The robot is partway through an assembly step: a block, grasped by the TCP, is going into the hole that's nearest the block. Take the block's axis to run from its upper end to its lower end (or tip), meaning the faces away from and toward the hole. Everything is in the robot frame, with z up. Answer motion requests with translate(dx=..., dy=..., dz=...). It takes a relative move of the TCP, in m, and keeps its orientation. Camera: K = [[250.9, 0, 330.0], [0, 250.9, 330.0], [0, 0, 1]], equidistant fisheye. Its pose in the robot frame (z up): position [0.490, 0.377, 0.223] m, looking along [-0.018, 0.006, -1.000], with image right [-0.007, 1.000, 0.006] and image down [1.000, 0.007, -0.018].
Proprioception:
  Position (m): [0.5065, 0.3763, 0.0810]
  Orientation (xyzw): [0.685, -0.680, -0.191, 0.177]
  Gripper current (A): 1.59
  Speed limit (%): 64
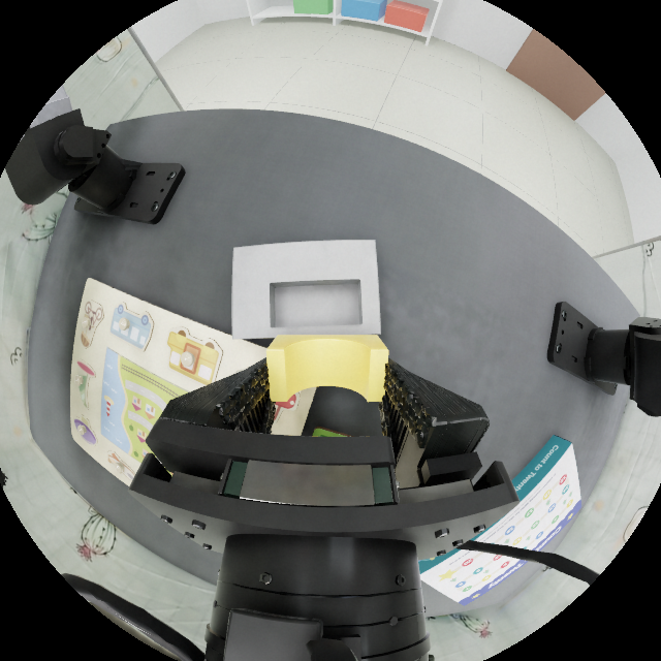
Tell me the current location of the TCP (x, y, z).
[0.5065, 0.3763, 0.0810]

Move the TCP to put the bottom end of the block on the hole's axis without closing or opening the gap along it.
translate(dx=-0.0335, dy=-0.0080, dz=0.0000)
